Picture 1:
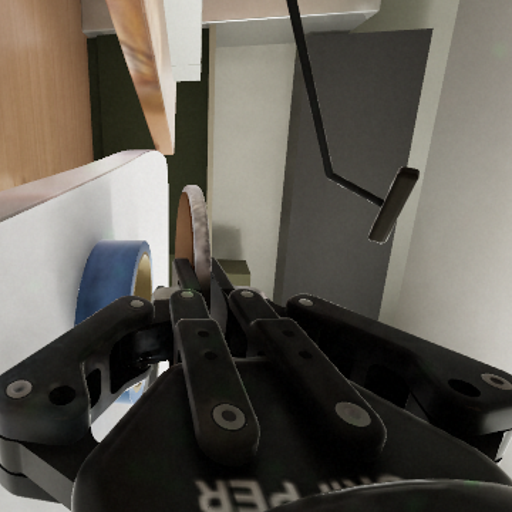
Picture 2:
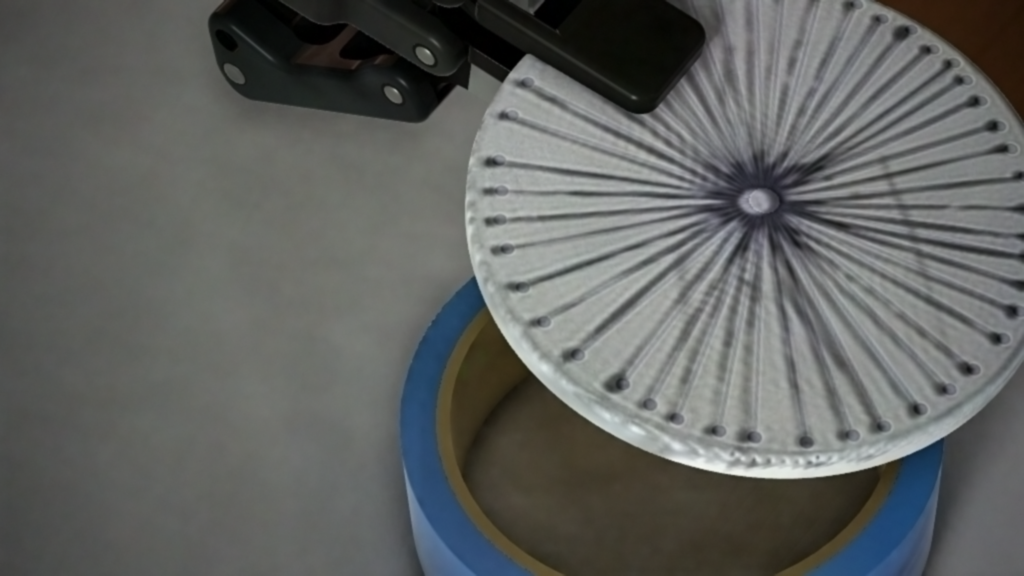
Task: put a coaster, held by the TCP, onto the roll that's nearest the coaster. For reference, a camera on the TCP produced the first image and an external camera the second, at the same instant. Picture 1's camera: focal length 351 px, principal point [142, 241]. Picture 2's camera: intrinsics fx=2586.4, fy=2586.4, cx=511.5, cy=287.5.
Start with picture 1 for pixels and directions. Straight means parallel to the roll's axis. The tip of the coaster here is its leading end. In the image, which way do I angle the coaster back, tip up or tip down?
Tip up
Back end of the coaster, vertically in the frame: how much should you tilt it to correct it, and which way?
2°, down
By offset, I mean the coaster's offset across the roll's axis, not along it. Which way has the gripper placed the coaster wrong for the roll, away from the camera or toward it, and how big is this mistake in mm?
Toward the camera, 13.6 mm.
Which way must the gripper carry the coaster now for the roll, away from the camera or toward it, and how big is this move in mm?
Away from the camera, 13.6 mm.
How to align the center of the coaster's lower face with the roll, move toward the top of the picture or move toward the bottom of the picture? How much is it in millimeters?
Down, 25.1 mm
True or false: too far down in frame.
False
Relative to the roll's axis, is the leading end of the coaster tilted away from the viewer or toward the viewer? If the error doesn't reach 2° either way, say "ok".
Toward
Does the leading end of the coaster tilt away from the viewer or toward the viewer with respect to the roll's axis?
Toward
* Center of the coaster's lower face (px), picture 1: [181, 276]
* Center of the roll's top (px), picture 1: [143, 318]
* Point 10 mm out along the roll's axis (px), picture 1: [159, 319]
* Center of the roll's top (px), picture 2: [670, 413]
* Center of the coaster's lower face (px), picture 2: [758, 225]
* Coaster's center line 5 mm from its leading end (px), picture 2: [761, 209]
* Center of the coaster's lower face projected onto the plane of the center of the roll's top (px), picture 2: [755, 306]
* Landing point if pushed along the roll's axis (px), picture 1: [141, 275]
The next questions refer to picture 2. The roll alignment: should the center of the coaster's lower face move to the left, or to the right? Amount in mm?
Left, 14.9 mm
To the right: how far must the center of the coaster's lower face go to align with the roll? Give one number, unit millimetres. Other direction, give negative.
-14.9
